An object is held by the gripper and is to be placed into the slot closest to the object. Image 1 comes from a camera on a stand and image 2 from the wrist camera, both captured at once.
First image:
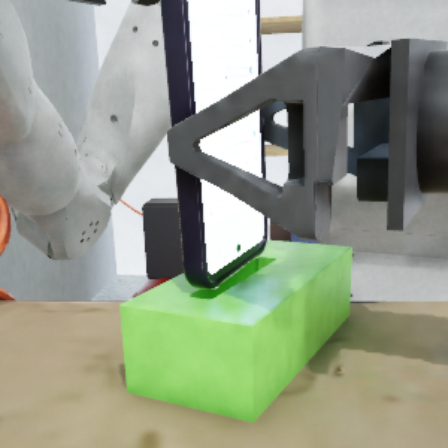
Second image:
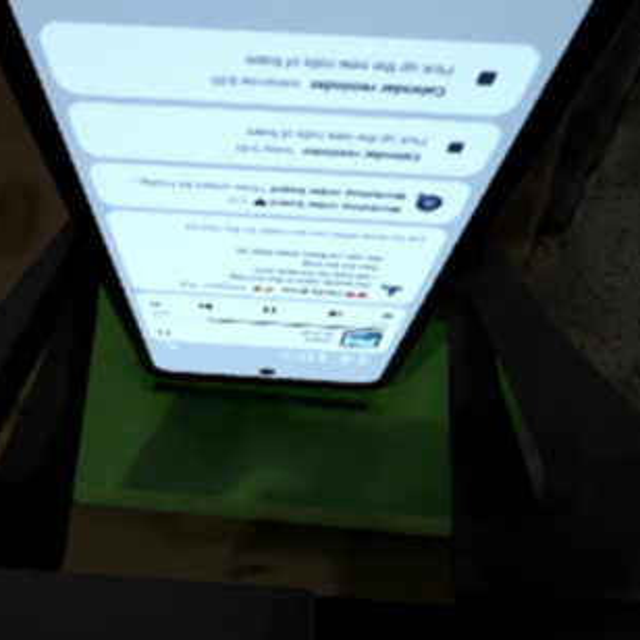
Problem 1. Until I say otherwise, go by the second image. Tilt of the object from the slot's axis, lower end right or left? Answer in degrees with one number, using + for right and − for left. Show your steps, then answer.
Lower end at [266, 372]
50 mm back along its center line: [270, 301]
If it were straight, that would be at [282, 304]
The difference has a component of 11.6 px left
At about 3.92 px/mm, that's 11.6 / 3.92 = 3.0 mm
Its top leans asin(3.0 / 50) = 3° that way, so its lower end points right
Answer: 3

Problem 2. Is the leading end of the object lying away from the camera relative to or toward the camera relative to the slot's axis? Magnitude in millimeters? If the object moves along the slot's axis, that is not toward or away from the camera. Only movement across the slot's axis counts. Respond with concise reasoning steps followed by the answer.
The second image: lower end at [266, 372], slot at [265, 383]
The first image: lower end at [231, 270], slot at [236, 275]
Let g be the gap along the axis, d the offset away from the second image's camera, and s the offset to the right in the second image
s ≈ -0.5 mm
In the second image it looks 3.7 mm out along the axis: 0.34 g + 0.94 d = 3.7
In the first image it looks 2.8 mm out along the axis: 0.96 g + 0.16 d + 0.23 s = 2.8
Solving: g = 2.5 mm, d = 3.0 mm
Answer: Away, 3.0 mm
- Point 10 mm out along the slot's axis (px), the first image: [236, 257]
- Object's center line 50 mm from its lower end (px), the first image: [225, 176]
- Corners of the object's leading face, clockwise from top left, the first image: [191, 290], [247, 251], [265, 253], [212, 293]
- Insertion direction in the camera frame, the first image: [0.03, 0.95, 0.31]
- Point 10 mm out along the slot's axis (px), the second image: [268, 373]
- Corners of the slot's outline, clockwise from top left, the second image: [145, 352], [387, 376], [388, 414], [138, 390]
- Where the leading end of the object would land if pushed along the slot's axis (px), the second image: [266, 374]
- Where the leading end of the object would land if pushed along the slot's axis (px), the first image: [231, 275]
